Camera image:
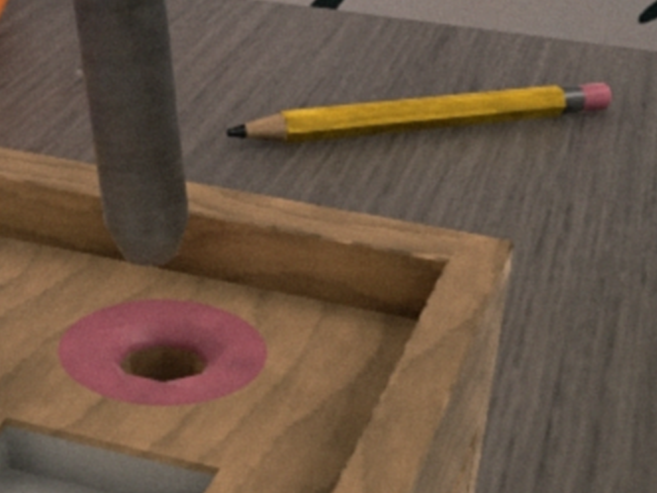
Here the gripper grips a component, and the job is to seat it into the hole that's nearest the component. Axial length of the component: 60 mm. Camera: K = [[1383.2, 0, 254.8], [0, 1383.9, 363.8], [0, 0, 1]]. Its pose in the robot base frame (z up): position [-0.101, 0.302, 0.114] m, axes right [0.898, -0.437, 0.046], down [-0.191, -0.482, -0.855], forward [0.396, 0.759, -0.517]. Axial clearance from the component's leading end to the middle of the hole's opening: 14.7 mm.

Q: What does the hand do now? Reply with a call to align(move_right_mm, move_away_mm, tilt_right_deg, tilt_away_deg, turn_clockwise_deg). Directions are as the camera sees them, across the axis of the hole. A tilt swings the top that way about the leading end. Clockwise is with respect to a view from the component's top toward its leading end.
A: align(1.2, 7.3, 7, 1, 0)
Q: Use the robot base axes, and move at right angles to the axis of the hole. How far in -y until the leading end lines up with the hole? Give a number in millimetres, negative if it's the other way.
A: -6.3
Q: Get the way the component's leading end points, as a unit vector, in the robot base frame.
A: [0.12, -0.03, -0.99]
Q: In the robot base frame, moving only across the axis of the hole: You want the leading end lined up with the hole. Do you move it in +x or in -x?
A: +x
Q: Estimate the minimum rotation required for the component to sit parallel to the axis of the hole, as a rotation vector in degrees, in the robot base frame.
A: [2, 7, 0]
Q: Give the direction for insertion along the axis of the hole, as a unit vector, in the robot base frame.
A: [0.00, 0.00, -1.00]
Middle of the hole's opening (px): (163,349)
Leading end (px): (151,255)
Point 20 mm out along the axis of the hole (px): (165,173)
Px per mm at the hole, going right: 9.5
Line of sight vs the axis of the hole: 59.4°
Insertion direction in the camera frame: [-0.05, 0.86, 0.52]
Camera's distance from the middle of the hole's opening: 14.6 cm
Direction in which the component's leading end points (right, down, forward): [0.07, 0.84, 0.54]
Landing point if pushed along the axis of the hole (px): (150,385)
